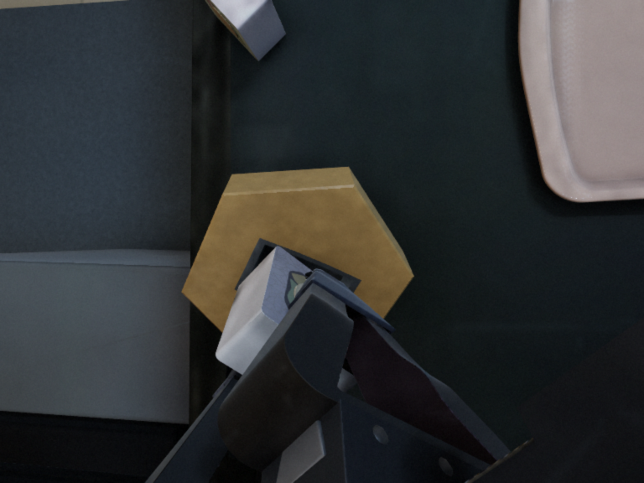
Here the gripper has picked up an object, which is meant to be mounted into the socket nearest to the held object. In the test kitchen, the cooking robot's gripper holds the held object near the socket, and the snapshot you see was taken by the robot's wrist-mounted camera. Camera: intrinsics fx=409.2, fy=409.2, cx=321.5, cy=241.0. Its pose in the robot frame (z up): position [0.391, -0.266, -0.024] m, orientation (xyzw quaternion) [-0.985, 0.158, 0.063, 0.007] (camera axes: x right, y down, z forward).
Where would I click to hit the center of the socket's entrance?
(298, 284)
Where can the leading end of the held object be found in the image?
(298, 293)
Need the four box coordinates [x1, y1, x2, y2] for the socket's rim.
[242, 243, 353, 322]
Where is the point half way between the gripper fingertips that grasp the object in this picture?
(300, 320)
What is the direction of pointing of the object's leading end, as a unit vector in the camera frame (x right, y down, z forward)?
[0.02, -0.47, 0.88]
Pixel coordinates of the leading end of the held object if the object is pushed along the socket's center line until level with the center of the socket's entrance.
(299, 268)
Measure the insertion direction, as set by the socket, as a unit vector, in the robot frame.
[0.00, 0.48, -0.87]
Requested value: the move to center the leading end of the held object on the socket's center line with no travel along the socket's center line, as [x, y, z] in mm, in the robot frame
[-3.2, -6.0, -3.3]
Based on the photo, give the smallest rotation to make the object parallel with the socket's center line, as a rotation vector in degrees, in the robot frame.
[1, 3, 1]
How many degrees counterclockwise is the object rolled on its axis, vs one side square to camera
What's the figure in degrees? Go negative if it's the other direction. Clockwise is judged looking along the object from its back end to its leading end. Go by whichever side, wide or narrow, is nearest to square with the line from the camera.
-35
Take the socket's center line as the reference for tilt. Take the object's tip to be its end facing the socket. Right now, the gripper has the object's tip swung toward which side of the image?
Right
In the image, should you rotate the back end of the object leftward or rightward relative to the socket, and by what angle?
Rightward, 3°
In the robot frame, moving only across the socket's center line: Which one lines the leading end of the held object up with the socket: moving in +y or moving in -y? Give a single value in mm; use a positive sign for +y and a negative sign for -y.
-6.0
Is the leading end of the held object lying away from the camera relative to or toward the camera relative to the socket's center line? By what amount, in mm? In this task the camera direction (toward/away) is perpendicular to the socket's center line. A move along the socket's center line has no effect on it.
Toward, 7.5 mm
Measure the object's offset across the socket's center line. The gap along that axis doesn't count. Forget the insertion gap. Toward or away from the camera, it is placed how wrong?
Too much toward the camera
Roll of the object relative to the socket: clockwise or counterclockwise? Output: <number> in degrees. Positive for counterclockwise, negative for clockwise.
-15
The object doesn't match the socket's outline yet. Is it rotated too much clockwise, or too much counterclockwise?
It's rotated too much clockwise.
